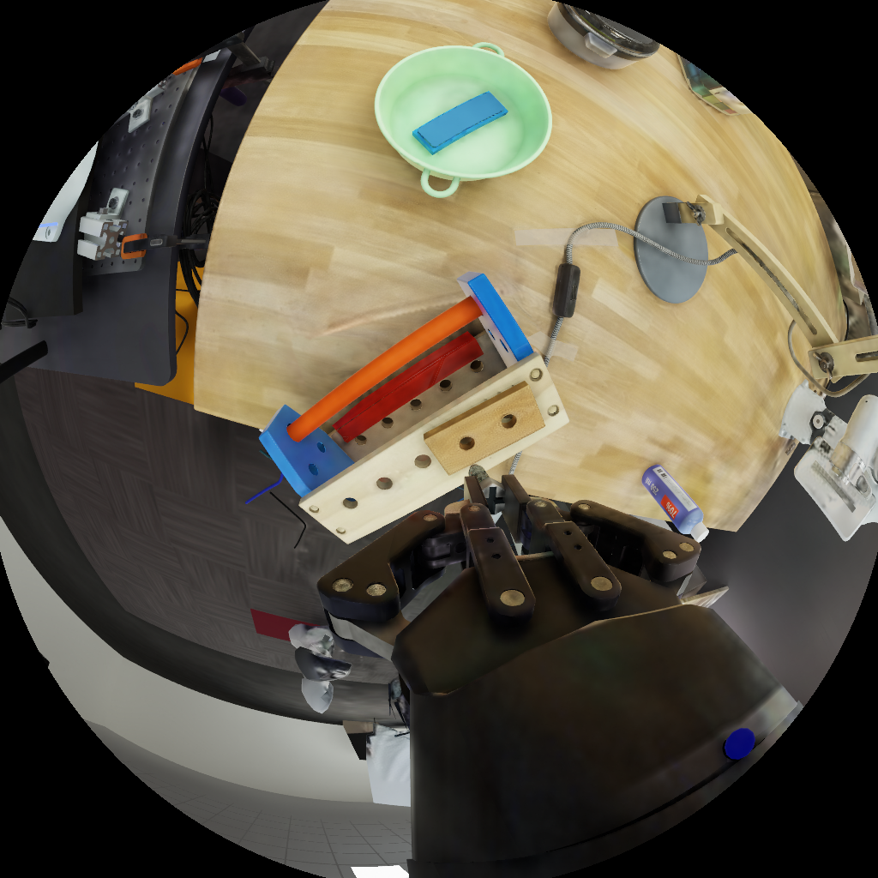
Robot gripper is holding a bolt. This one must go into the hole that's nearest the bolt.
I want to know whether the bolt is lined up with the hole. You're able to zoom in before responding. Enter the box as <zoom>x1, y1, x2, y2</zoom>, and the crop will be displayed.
<zoom>410, 380, 550, 520</zoom>
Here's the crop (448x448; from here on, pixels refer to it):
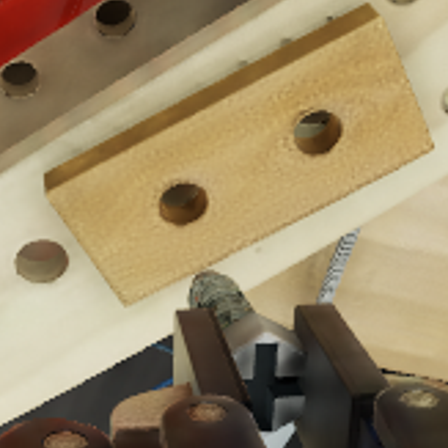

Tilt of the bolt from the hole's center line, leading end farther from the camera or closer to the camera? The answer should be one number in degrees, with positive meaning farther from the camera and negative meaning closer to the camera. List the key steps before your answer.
If it were straight, the bolt would be seen about 40° from end-on
It's seen about 22° from end-on
Its back end leans 40 - 22 = 18° closer to the camera, so its leading end points farther from the camera
So: +18

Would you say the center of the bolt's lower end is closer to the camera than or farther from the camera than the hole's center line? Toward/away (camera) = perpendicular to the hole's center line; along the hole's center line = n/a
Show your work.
Leading end at (207, 285), hole at (183, 204)
Gap along the axis ≈ 35.2 mm
Pushed straight in, it lands at (178, 196)
Its miss has a component of 10.0 px closer to the camera
Scale that way ≈ 3.42 px/mm
Offset = 10.0 / 3.42 = 2.9 mm
So: Closer
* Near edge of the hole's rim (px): (177, 184)
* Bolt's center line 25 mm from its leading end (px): (231, 329)
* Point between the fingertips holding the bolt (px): (251, 360)
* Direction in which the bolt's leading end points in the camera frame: [-0.08, -0.24, 0.97]
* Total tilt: 18 degrees
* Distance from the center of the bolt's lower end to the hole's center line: 3.0 mm
